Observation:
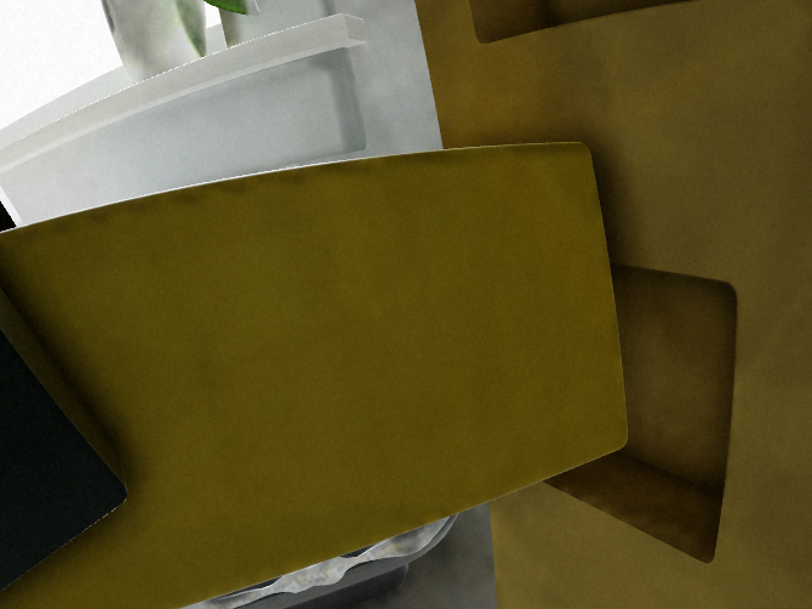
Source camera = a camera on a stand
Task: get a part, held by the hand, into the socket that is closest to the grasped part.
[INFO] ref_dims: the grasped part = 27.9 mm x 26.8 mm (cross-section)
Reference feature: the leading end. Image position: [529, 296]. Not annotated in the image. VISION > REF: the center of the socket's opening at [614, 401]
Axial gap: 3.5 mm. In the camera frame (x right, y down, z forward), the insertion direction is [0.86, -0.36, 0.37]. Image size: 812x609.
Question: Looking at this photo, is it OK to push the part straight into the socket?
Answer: Not yet. Tilt the part's back end 6° toward the bottom of the picture and 4° toward the viewer, pivoting on its leading end. Roll it 9° clockwise, as seen from its back end. Shift the part 13.5 mm toward the bottom of the picture and 2.1 mm toward the viewer. Then push it straight in.
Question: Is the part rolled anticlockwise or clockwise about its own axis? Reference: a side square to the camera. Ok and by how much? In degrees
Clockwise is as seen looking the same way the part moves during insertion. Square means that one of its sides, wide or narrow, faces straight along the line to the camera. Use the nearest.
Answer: 7° clockwise
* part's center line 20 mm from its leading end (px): [354, 336]
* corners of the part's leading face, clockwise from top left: [442, 186], [593, 139], [633, 448], [481, 406]
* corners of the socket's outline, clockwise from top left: [510, 250], [736, 283], [712, 567], [530, 475]
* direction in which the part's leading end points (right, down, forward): [0.92, -0.27, 0.29]
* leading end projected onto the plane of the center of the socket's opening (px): [551, 289]
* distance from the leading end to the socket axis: 13.7 mm
